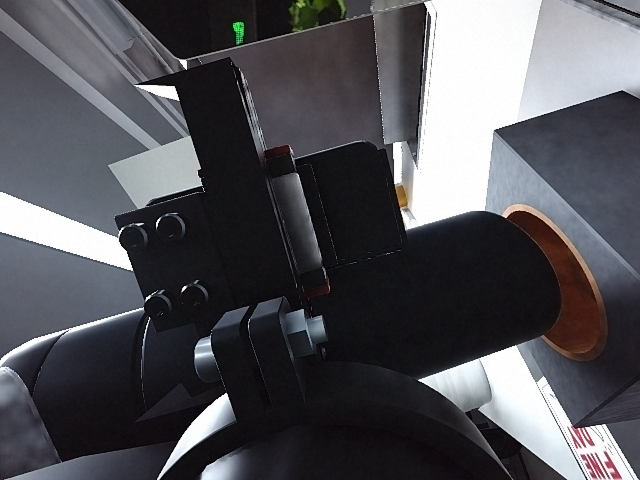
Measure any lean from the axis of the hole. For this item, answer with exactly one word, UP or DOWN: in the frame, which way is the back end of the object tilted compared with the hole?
DOWN
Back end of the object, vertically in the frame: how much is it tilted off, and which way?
5°, down
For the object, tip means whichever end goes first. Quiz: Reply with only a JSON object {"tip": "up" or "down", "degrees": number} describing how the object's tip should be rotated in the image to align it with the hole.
{"tip": "down", "degrees": 5}
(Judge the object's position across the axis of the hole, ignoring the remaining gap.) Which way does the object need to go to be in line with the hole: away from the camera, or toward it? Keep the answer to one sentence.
It needs to go toward the camera.
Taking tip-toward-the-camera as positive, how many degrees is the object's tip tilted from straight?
-15 degrees
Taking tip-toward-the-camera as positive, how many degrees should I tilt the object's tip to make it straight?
15 degrees
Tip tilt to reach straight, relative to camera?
15° toward the camera.
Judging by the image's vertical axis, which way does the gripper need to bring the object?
Down
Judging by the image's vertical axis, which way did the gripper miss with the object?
Up
